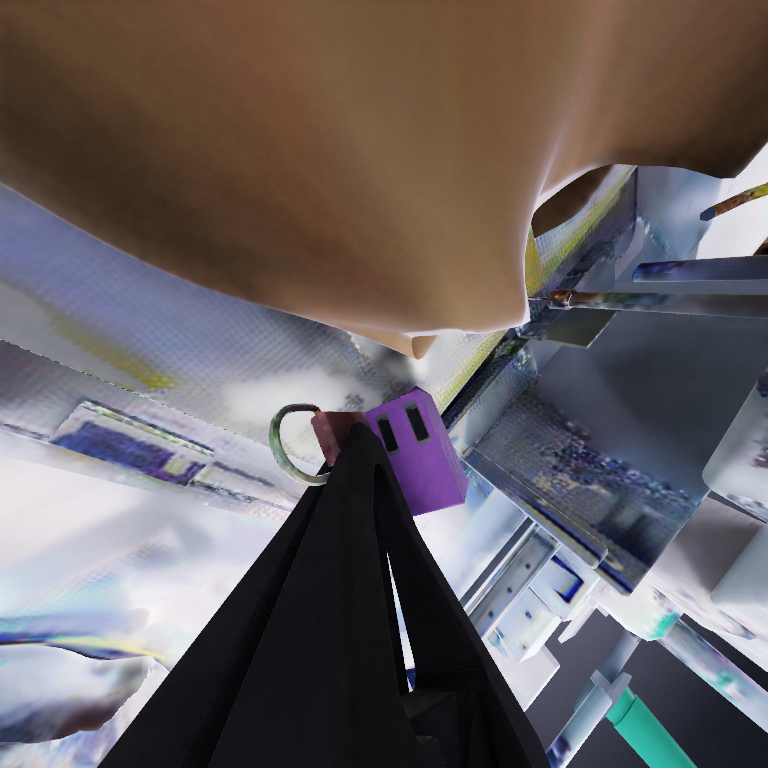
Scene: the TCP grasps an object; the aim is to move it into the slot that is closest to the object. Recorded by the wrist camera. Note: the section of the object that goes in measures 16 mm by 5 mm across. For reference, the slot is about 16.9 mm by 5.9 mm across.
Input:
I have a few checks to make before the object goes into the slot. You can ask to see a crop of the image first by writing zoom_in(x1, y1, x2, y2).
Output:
zoom_in(220, 330, 410, 520)
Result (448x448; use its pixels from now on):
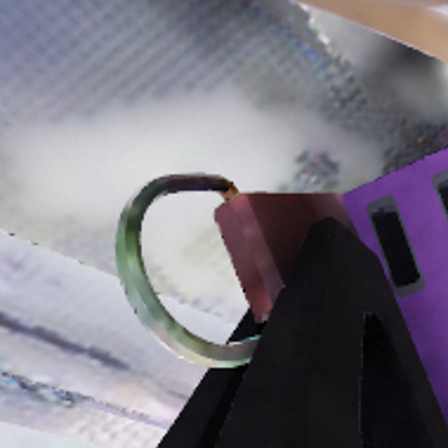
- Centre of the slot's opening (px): (394, 245)
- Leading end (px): (348, 237)
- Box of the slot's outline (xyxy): [369, 202, 421, 289]
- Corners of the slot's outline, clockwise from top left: (369, 212), (393, 202), (421, 279), (396, 289)
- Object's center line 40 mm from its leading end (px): (176, 269)
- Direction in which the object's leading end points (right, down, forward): [0.39, 0.10, 0.92]
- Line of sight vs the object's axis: 27.5 degrees
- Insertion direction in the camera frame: [0.39, 0.13, 0.91]
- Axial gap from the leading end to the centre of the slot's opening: 21.3 mm
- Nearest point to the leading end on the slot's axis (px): (348, 254)
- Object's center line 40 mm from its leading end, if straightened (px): (176, 260)
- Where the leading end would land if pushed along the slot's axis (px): (393, 230)
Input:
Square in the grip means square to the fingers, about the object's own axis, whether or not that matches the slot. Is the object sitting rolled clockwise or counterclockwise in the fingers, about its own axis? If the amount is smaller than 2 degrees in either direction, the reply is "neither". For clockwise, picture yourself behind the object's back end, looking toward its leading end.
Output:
Counterclockwise
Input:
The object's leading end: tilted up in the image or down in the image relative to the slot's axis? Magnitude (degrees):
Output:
Up, 1.4 degrees
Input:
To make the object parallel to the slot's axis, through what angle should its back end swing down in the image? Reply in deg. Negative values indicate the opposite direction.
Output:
-1.4
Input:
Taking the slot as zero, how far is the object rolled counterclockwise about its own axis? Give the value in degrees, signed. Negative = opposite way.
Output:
+6.9
